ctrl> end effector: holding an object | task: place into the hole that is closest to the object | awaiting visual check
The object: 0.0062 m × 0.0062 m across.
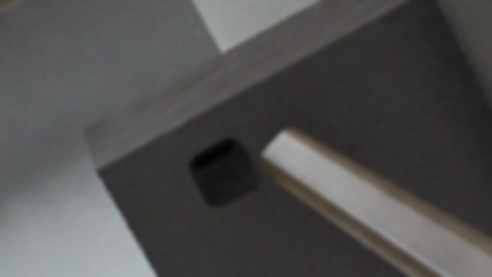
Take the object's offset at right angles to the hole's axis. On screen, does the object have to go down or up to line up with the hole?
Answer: Down
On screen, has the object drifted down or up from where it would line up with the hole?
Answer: Up
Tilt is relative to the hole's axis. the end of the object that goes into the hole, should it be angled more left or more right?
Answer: right
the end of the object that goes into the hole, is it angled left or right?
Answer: left
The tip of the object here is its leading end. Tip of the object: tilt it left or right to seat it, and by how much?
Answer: Right by 3°
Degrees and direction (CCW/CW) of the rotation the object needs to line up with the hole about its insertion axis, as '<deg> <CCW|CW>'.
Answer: 16 CW
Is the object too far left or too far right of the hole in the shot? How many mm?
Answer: Right, 5.3 mm
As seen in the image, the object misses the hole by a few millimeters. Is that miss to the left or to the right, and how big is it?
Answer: To the right, 5.3 mm
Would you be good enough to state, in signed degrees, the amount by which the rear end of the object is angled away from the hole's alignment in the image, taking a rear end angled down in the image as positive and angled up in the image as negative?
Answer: -3°
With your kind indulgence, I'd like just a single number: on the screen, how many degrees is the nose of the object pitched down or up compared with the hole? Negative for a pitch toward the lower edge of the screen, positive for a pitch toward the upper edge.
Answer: -3°
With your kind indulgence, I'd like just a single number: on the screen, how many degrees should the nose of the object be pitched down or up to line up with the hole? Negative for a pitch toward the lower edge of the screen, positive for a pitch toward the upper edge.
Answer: +3°
